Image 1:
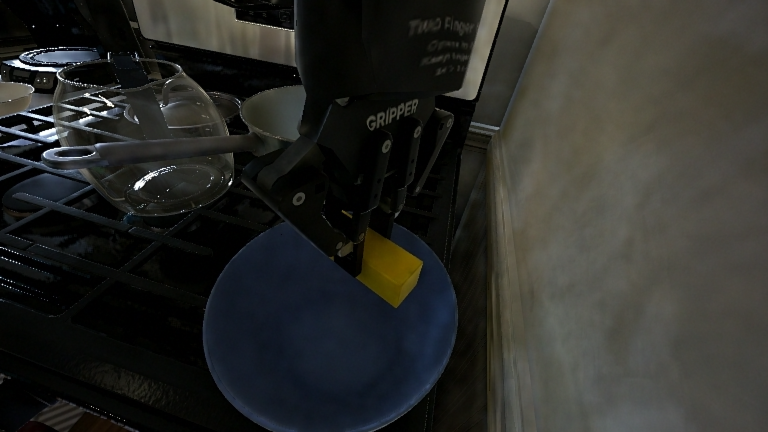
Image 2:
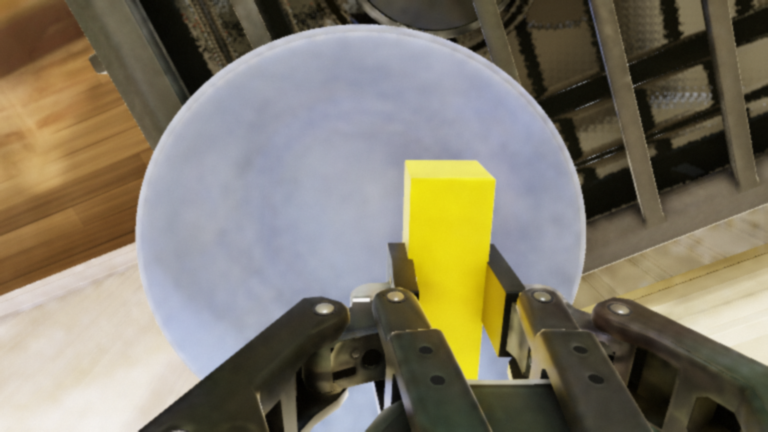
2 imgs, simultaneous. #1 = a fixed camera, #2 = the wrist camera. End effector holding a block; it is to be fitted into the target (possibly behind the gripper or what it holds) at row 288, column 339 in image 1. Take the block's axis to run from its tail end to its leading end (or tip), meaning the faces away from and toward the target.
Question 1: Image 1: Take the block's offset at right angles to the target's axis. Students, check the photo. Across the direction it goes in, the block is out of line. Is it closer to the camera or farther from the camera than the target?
Farther

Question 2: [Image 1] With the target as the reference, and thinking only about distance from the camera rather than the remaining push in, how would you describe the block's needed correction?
Closer to the camera

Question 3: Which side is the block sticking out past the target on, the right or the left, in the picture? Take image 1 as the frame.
right

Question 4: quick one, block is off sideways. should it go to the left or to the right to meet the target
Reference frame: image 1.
to the left
